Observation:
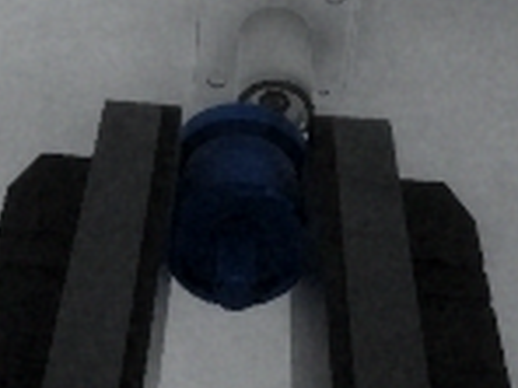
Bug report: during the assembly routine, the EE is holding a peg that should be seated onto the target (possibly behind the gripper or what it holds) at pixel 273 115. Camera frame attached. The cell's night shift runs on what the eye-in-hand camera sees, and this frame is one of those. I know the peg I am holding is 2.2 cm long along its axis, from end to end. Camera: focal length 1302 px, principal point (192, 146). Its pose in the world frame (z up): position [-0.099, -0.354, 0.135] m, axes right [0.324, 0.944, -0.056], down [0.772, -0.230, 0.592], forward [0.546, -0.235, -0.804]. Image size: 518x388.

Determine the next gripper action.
Tilt the peg's back end 8° away from the camera, pivoting on its leading end. Shift the peg 3.4 mm right and 1.7 mm away from the camera. Then slide it straight on.
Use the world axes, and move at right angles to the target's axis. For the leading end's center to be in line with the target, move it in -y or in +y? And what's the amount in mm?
+y, 2.6 mm
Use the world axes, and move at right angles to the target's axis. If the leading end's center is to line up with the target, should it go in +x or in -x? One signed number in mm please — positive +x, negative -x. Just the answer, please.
2.7
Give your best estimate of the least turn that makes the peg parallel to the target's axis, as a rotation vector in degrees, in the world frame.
[3, 7, 0]
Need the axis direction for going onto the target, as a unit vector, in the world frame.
[0.00, 0.00, -1.00]
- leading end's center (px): (239, 165)
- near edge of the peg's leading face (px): (240, 99)
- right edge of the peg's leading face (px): (313, 166)
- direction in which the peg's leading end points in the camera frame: [0.05, -0.48, 0.88]
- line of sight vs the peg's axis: 29°
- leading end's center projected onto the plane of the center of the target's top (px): (242, 101)
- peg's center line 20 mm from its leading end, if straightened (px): (233, 306)
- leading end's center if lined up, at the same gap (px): (273, 180)
